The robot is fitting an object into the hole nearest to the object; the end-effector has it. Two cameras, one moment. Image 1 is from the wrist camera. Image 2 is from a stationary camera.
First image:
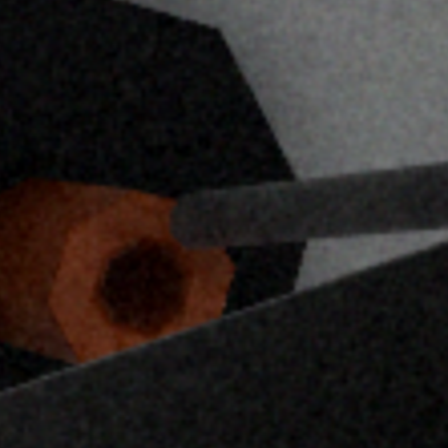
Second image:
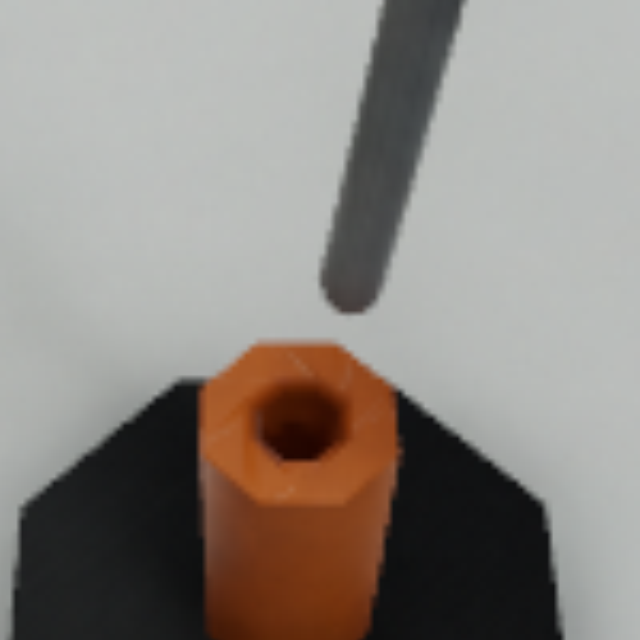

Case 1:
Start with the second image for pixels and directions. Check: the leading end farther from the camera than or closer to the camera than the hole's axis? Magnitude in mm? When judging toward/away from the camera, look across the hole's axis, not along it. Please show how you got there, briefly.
The second image: leading end at (347, 298), hole at (299, 419)
The first image: leading end at (188, 221), hole at (143, 285)
Let g be the gap along the axis, d the offset away from the second image's camera, and s the offset to the right in the second image
s ≈ 3.9 mm
In the second image it looks 12.0 mm out along the axis: 0.56 g + 0.83 d - 0.02 s = 12.0
In the first image it looks 2.8 mm out along the axis: 0.33 g - 0.59 d + 0.74 s = 2.8
Solving: g = 11.7 mm, d = 6.7 mm
=> farther, 6.7 mm
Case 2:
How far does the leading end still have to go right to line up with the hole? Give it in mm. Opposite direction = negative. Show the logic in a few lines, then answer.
Leading end at (347, 298), hole at (299, 419)
Gap along the axis ≈ 11.8 mm
Pushed straight in, it lands at (340, 369)
Its miss has a component of 37.5 px right
Scale that way ≈ 9.71 px/mm
Offset = 37.5 / 9.71 = 3.9 mm
=> -3.9
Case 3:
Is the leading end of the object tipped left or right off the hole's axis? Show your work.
Leading end at (347, 298)
20 mm back along its center line: (385, 151)
If it were straight, that would be at (359, 155)
The difference has a component of 26.5 px right
At about 11.46 px/mm, that's 26.5 / 11.46 = 2.3 mm
Its tail end leans asin(2.3 / 20) = 7° that way, so its leading end points left
=> left
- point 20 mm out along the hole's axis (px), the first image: (205, 298)
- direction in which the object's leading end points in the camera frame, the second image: [-0.06, 0.56, 0.82]
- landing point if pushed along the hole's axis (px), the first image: (153, 216)
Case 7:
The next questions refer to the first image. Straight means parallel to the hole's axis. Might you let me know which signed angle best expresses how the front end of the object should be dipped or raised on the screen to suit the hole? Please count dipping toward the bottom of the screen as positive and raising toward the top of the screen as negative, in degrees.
-6°
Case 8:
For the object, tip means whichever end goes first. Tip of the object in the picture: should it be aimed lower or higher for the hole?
higher
